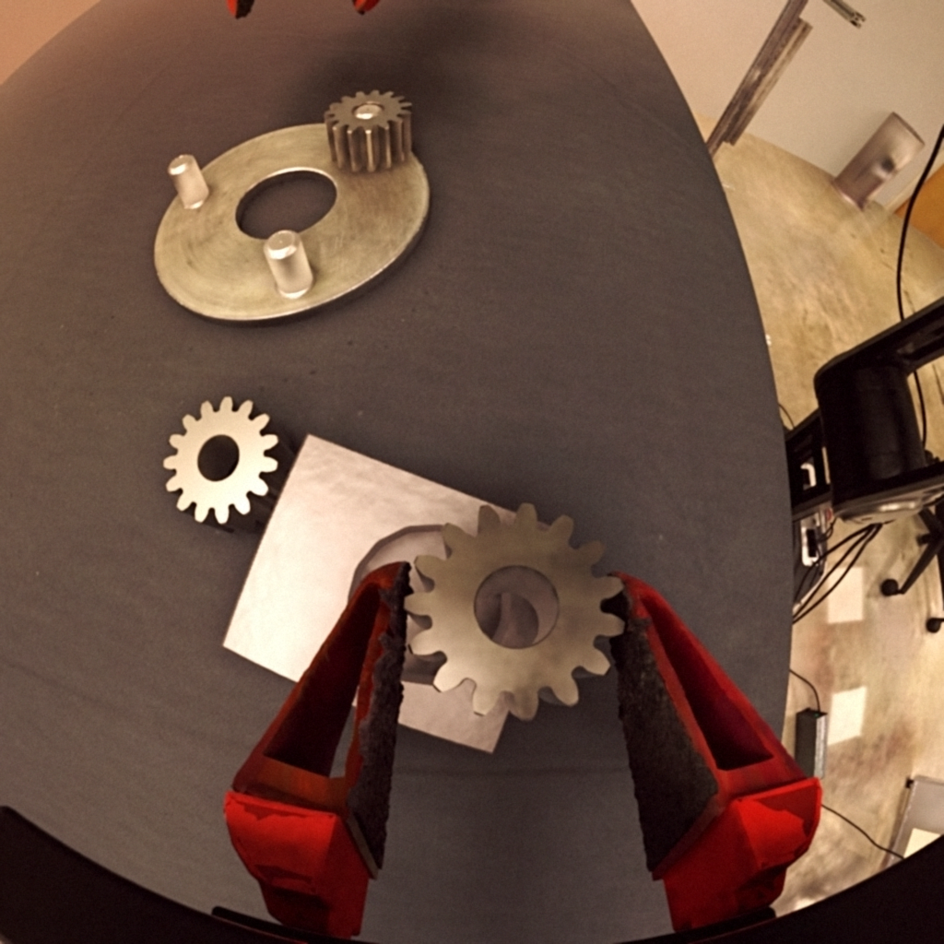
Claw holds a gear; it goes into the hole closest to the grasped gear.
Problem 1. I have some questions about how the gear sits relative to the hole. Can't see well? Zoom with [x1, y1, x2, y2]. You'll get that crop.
[250, 310, 770, 830]
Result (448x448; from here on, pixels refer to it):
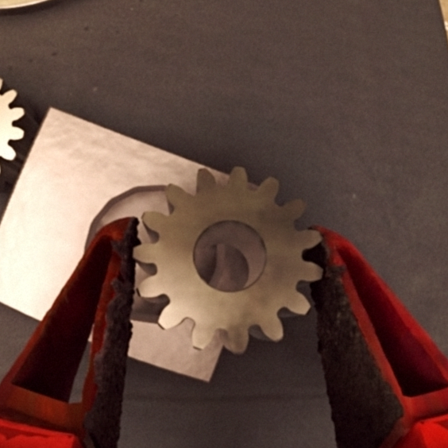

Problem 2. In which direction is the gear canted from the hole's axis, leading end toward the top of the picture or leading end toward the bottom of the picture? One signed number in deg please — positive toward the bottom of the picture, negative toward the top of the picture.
11

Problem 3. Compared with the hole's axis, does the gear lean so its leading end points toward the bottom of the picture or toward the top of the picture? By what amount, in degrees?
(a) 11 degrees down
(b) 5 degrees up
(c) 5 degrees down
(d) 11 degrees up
a

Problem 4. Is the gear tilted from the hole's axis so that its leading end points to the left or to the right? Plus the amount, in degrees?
Right, 5 degrees

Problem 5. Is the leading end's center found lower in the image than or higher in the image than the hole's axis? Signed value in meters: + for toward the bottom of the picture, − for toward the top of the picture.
0.0042

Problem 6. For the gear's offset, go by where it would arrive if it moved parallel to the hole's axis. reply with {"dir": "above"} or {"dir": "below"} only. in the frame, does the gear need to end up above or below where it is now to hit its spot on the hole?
{"dir": "above"}

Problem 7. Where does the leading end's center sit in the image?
(221, 271)

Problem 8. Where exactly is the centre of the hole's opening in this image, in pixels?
(154, 254)

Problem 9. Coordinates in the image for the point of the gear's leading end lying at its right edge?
(296, 267)

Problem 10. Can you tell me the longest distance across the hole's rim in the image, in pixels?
141 px

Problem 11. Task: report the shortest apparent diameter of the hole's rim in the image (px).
138 px

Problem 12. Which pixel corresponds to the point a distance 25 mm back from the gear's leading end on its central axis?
(230, 256)

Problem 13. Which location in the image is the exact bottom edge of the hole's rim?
(154, 324)

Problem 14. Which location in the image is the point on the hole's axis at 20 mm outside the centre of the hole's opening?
(154, 256)

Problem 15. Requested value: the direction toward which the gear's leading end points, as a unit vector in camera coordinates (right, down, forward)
[-0.01, 0.44, 0.90]

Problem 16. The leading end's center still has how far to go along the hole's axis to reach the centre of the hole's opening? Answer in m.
Unclear when looking along the axis: probably 0.0120 to 0.0250 m. A look from the side would help.

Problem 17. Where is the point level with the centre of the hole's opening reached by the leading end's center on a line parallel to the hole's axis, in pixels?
(213, 268)
